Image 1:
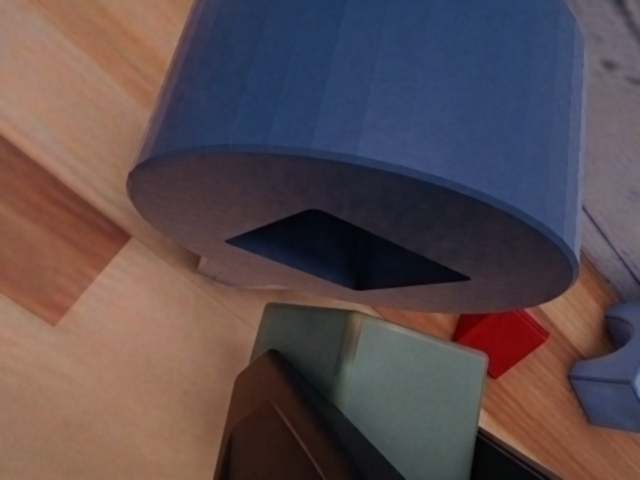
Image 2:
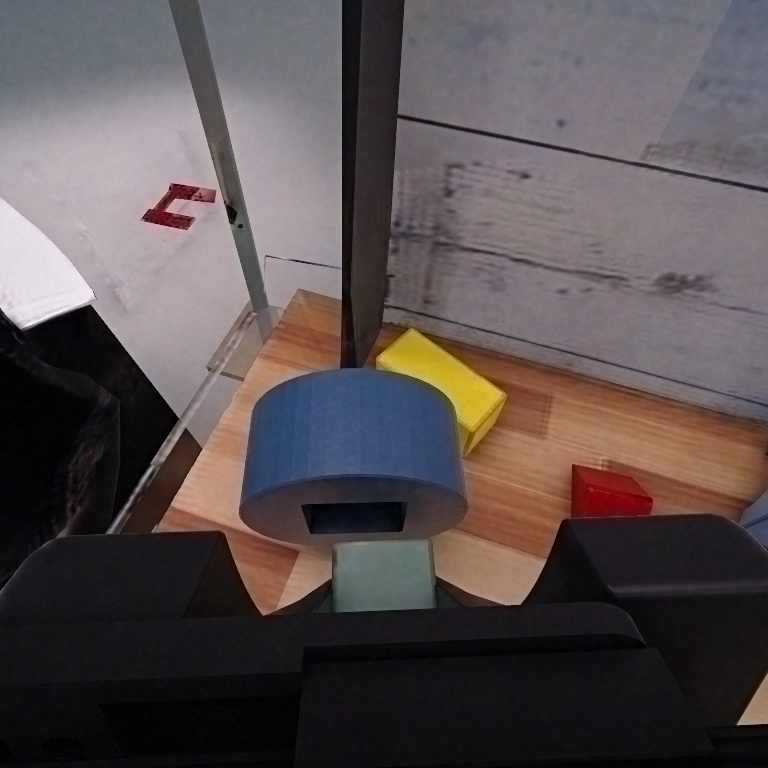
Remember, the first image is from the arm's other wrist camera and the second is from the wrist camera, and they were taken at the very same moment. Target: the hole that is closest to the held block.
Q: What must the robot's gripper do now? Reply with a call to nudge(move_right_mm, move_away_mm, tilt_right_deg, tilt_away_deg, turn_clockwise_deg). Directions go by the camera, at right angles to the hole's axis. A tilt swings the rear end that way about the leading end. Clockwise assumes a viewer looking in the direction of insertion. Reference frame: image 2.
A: nudge(-8.1, 1.9, 0, -5, 0)
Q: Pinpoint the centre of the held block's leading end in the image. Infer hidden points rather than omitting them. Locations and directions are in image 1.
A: (371, 325)
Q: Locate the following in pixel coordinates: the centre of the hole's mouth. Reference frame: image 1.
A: (340, 259)
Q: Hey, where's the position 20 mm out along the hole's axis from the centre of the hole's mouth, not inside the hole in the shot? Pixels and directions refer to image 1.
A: (316, 371)
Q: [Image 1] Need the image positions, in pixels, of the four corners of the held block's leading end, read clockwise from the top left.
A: (263, 299), (354, 307), (493, 354), (382, 335)
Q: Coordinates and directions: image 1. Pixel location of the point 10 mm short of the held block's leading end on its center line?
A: (358, 381)
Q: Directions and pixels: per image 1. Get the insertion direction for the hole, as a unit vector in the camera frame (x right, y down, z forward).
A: [0.21, -0.93, 0.31]
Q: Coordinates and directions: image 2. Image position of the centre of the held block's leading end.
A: (380, 547)
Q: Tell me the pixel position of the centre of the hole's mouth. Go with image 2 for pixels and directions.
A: (355, 519)
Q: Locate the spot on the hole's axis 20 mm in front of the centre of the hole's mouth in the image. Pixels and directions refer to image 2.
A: (355, 582)
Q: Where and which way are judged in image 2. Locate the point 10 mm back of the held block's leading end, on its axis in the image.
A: (382, 580)
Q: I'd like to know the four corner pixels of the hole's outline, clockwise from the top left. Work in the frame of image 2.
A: (299, 504), (408, 501), (402, 531), (310, 534)
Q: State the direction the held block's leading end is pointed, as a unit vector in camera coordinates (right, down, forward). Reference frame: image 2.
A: [-0.04, -0.88, 0.47]
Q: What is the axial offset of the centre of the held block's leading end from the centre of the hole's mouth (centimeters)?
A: 0.99
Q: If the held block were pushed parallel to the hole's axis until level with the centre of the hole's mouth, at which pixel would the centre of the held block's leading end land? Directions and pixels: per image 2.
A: (379, 516)
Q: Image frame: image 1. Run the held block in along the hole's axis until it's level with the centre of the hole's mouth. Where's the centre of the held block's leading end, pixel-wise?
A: (380, 272)
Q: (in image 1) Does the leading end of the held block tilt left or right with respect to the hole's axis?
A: Right
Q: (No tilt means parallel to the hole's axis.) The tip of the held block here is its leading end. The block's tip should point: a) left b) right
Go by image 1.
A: a
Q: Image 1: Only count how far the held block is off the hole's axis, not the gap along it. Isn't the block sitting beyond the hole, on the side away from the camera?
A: Yes
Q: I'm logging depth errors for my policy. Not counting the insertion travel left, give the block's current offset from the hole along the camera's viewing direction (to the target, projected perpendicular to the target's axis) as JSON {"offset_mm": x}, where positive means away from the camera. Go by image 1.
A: {"offset_mm": 3.2}
